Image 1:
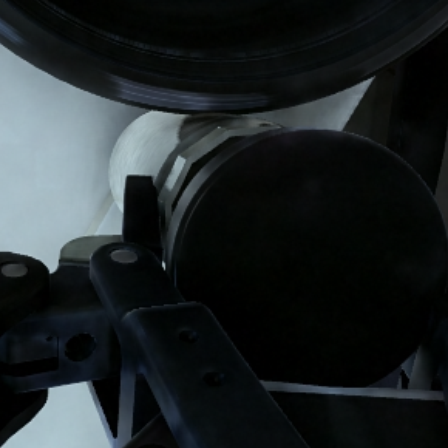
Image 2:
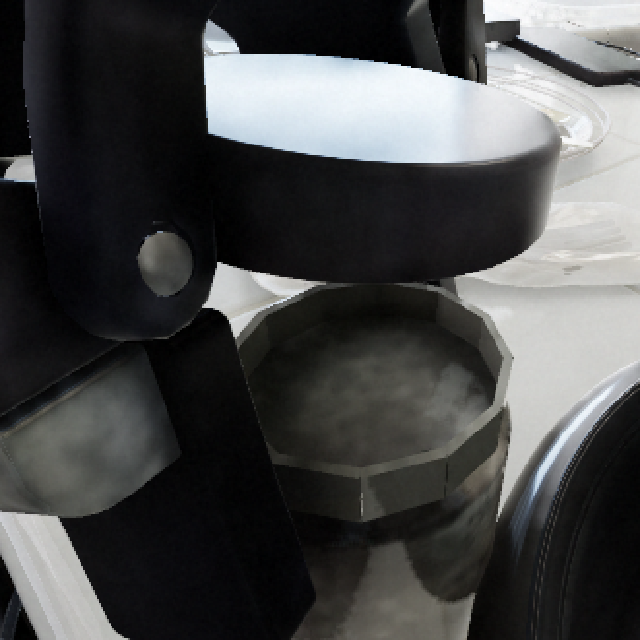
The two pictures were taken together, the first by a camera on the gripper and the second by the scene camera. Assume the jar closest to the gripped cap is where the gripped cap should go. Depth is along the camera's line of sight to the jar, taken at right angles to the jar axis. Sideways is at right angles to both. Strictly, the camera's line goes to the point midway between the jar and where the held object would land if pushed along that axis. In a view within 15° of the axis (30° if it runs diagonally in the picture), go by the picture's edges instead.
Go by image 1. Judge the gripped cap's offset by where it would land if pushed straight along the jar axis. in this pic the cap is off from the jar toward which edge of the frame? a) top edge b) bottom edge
b
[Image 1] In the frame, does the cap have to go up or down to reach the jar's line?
It has to go up in the frame.
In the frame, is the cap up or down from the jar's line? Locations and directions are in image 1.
It's down from the line in the frame.
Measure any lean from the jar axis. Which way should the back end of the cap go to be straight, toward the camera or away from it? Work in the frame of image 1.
Away from the camera, by 5°.
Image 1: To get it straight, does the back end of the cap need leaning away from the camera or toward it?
Away from the camera
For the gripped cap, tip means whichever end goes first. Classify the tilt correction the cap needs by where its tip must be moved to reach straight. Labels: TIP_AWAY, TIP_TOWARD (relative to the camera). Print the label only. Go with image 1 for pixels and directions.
TIP_TOWARD
